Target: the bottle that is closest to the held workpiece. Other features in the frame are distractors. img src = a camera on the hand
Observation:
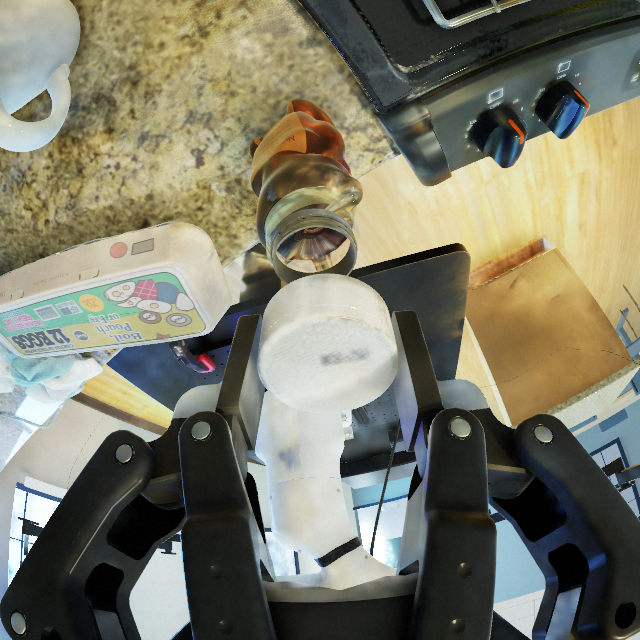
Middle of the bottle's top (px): (315, 260)
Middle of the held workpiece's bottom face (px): (326, 328)
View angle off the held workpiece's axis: 39.5°
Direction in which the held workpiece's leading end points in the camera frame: [-0.01, -0.61, 0.79]
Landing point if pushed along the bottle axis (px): (315, 260)

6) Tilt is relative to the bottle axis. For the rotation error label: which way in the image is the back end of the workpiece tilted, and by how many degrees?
Left, 4.1°

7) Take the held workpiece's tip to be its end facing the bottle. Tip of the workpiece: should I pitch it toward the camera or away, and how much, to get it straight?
Toward, 13.3°

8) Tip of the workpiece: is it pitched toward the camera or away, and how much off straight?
Away, 13.3°
